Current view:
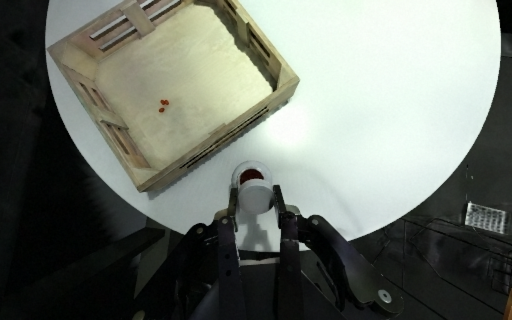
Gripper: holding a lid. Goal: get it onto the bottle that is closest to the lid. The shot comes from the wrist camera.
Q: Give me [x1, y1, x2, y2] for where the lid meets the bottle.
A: [230, 140, 330, 240]
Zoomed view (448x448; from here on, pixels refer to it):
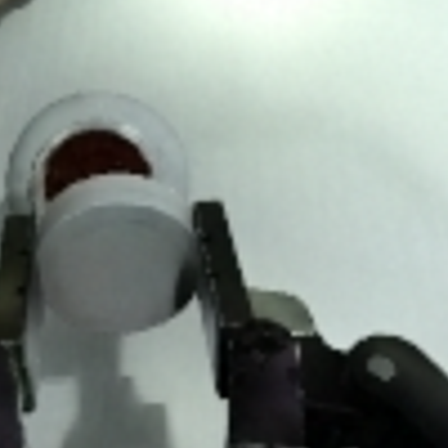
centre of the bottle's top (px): [95, 187]
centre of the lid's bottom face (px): [117, 241]
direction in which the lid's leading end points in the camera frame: [-0.03, -0.45, 0.89]
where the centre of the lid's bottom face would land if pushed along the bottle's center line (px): [117, 234]
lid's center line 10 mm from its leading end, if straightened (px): [117, 247]
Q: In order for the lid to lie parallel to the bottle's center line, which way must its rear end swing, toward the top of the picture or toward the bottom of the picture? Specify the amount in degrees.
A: up, 32°
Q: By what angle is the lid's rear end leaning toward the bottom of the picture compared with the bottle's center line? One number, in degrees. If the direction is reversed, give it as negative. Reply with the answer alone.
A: 32
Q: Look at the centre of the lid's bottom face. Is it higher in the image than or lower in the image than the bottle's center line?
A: lower
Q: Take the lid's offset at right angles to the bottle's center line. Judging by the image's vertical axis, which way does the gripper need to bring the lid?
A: Up
